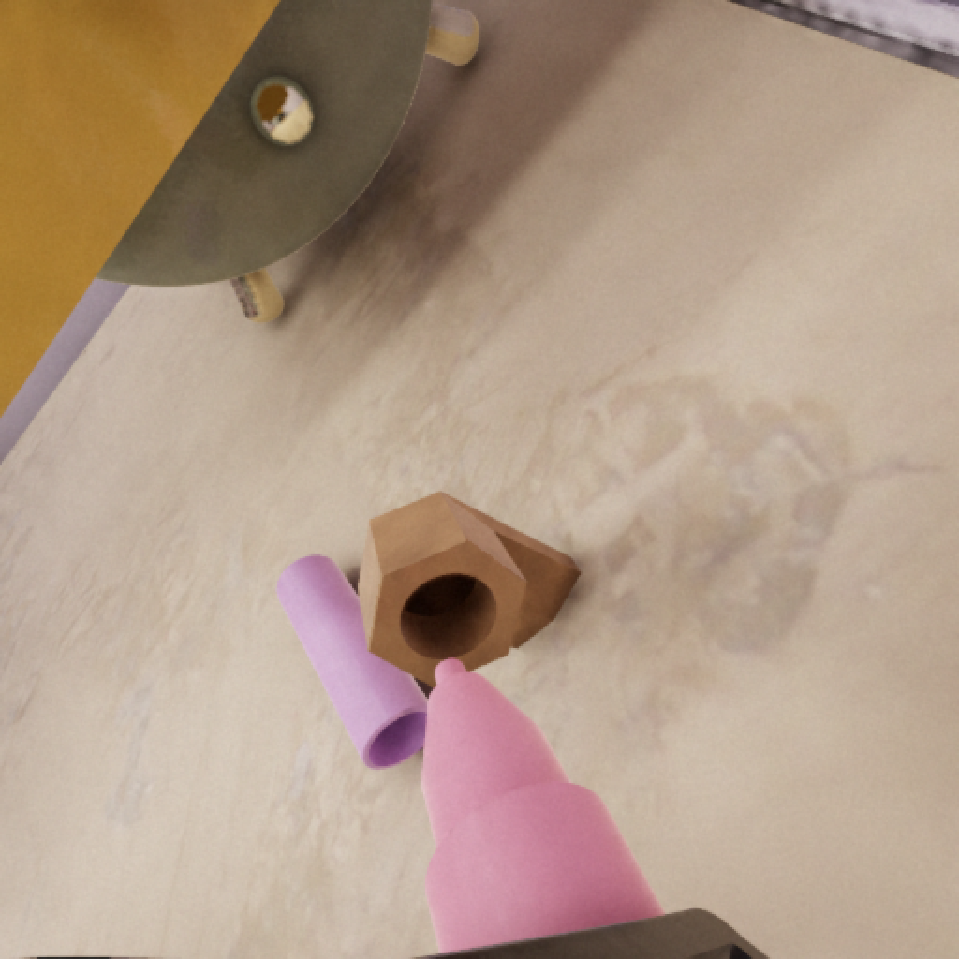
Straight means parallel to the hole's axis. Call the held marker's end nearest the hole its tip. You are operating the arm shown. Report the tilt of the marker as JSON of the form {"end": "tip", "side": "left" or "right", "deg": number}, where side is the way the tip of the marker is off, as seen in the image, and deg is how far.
{"end": "tip", "side": "left", "deg": 2}
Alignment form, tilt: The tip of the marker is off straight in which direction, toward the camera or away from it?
The tip is off straight by 2° toward the camera.
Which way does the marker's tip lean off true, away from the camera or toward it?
Toward
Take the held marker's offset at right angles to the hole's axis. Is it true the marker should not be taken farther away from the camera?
No
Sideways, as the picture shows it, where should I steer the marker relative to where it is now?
Further right
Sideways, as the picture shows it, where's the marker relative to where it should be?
Too far left
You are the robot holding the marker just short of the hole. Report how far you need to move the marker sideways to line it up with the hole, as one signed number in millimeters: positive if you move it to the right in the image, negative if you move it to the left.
+2.9 mm
